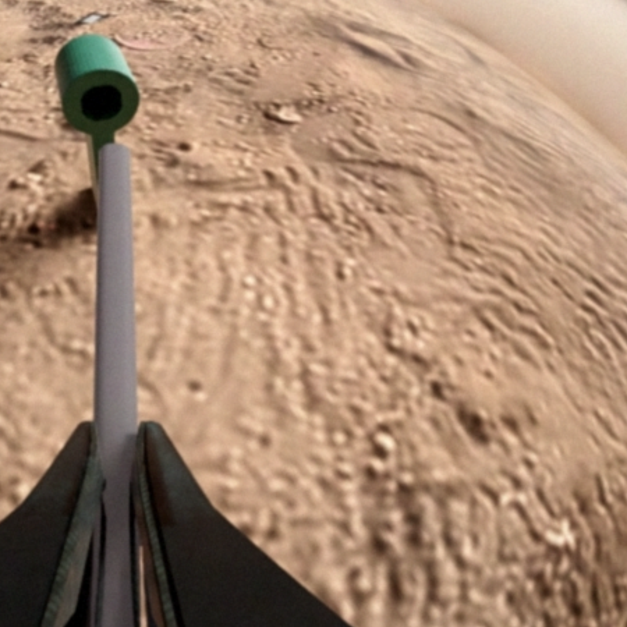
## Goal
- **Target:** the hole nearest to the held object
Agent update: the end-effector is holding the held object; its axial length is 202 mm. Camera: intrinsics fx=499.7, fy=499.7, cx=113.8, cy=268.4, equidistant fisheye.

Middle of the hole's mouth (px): (101, 103)
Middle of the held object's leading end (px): (114, 155)
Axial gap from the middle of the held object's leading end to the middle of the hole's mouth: 38.5 mm
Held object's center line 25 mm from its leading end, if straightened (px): (132, 209)
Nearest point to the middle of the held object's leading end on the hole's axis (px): (122, 164)
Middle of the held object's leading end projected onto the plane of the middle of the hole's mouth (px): (95, 94)
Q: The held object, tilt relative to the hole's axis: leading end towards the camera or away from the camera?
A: Towards
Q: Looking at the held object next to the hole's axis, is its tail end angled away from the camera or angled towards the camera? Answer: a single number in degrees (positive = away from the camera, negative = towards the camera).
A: 3
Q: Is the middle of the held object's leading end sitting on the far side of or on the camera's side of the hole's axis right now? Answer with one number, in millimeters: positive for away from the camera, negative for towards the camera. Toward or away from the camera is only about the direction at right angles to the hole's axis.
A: -4.6
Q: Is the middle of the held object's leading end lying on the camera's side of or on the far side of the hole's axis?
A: Camera's side
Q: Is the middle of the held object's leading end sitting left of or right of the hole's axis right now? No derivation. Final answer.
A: Left
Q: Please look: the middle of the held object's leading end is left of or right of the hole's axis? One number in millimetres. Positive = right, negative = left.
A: -1.2
